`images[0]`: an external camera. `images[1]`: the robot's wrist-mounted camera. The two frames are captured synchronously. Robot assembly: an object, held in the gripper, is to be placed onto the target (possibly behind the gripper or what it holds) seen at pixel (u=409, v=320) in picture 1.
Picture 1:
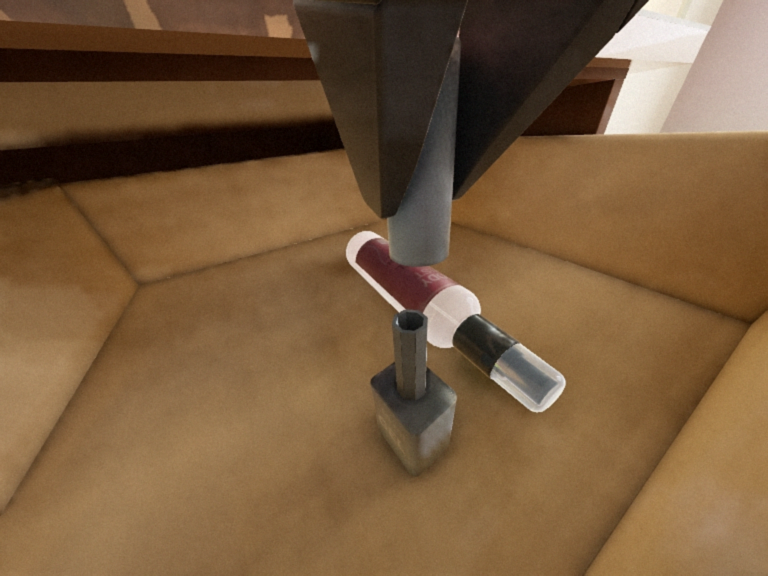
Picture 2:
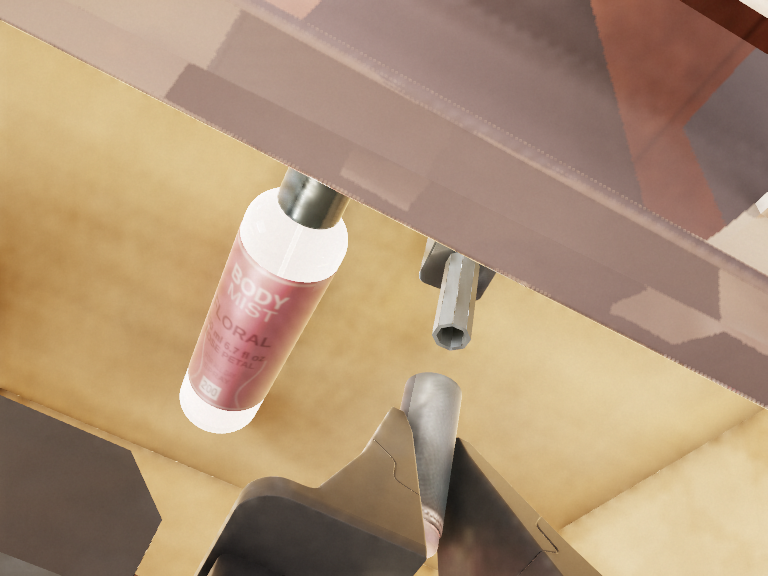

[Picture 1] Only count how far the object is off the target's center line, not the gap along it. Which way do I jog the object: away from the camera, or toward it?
toward

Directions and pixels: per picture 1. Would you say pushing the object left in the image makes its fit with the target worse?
No
